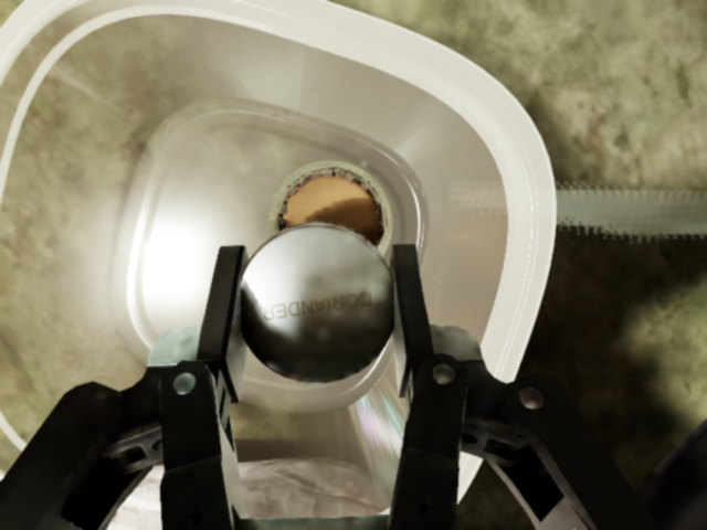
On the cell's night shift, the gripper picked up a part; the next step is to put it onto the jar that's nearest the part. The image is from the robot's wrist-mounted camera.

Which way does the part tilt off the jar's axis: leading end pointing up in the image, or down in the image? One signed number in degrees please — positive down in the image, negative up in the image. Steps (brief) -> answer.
Leading end at [318, 297]
10 mm back along its center line: [317, 302]
If it were straight, that would be at [317, 305]
The difference has a component of 2.4 px up in the image
At about 3.54 px/mm, that's 2.4 / 3.54 = 0.7 mm
Its rear end leans asin(0.7 / 10) = 4° that way, so its leading end points down in the image
Answer: 4
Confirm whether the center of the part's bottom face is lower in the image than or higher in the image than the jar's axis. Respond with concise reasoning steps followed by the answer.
Leading end at [318, 297], jar at [330, 227]
Gap along the axis ≈ 8.2 mm
Pushed straight on, it lands at [319, 291]
Its miss has a component of 63.9 px down in the image
Scale that way ≈ 3.22 px/mm
Offset = 63.9 / 3.22 = 19.8 mm
Answer: Lower
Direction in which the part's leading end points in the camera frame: [-0.03, -0.09, 1.00]
